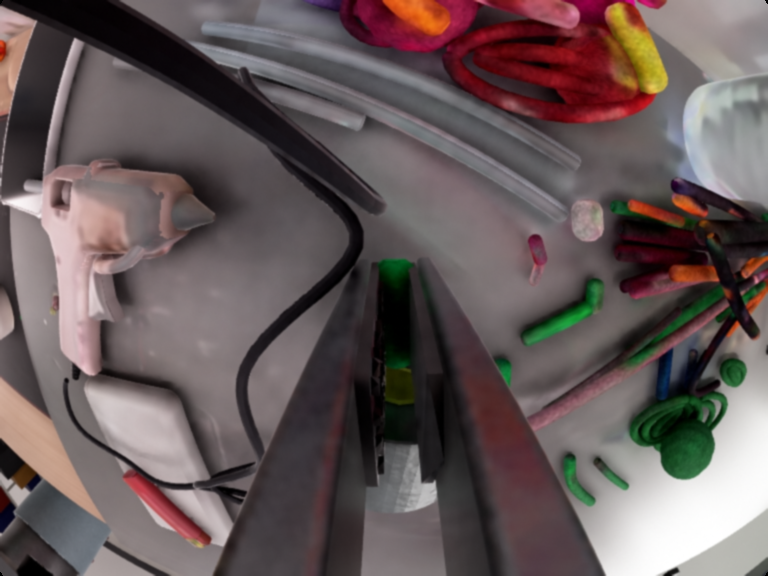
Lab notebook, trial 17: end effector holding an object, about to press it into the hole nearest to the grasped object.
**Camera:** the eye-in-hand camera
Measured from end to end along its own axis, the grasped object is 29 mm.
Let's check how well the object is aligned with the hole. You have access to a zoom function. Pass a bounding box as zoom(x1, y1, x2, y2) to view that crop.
zoom(300, 200, 550, 450)
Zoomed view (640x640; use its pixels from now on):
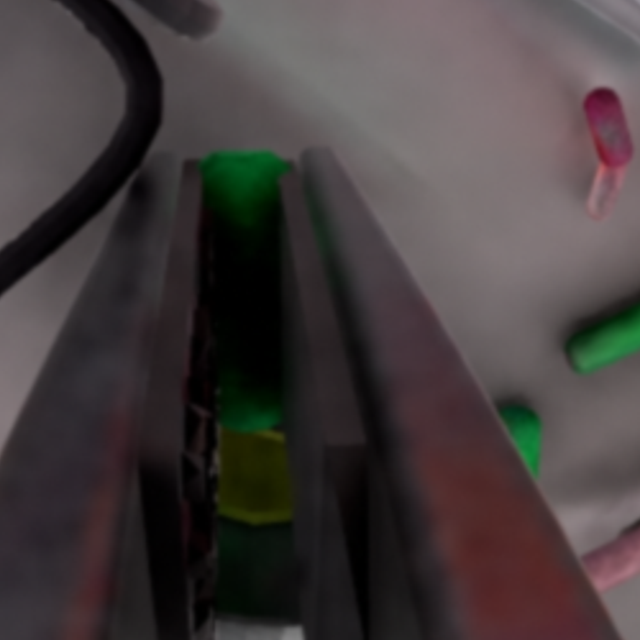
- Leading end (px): (247, 420)
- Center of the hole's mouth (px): (249, 469)
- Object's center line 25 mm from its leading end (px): (241, 188)
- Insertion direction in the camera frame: [-0.13, 0.95, 0.29]
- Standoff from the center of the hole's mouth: 8 mm
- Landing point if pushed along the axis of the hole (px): (237, 480)
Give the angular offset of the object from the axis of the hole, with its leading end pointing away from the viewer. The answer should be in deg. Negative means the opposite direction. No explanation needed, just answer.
-6
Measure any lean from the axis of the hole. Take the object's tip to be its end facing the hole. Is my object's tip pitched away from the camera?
No.
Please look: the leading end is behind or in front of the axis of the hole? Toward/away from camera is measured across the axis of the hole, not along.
In front
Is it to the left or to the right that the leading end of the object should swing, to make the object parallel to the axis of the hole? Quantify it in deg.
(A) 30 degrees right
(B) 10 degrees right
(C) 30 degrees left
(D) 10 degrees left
D
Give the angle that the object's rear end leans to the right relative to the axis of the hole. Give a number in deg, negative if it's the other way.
-10
